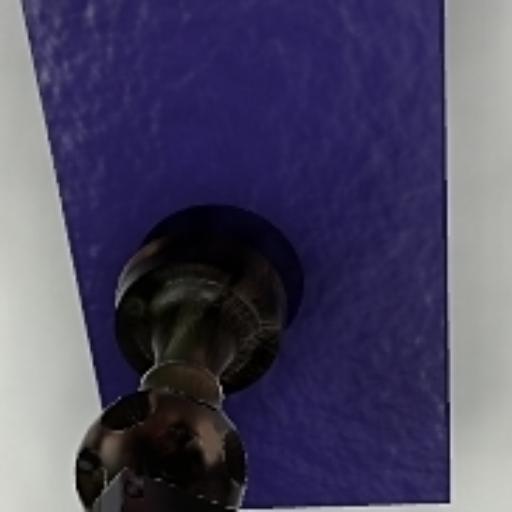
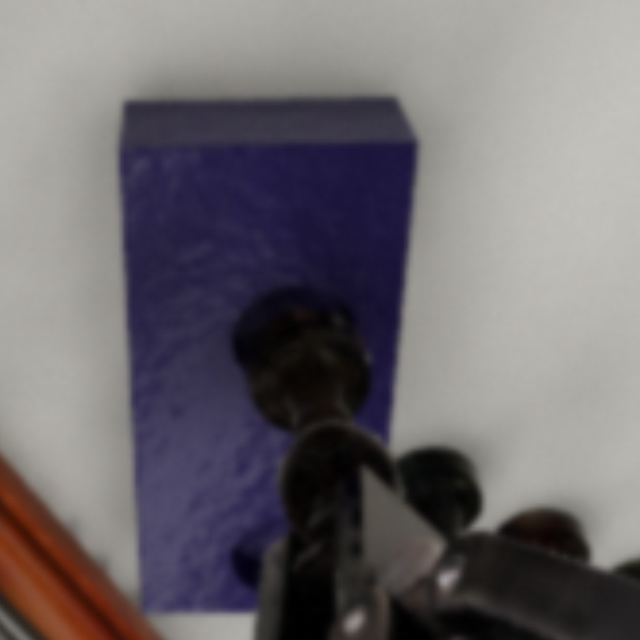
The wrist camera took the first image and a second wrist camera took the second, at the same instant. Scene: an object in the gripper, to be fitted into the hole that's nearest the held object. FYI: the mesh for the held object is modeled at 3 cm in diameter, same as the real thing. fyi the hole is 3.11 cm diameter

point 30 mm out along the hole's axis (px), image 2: (308, 419)
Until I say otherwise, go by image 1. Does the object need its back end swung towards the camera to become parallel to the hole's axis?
yes
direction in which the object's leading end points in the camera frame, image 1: [0.09, -0.62, 0.78]
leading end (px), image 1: (202, 302)
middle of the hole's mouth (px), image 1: (217, 283)
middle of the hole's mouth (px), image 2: (294, 339)
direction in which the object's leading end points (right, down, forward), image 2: [-0.03, -0.37, 0.93]
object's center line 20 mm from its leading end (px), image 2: (317, 409)
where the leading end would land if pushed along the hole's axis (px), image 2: (302, 342)
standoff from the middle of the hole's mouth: 8 mm
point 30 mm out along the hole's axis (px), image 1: (199, 370)
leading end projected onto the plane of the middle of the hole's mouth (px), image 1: (207, 280)
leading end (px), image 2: (305, 361)
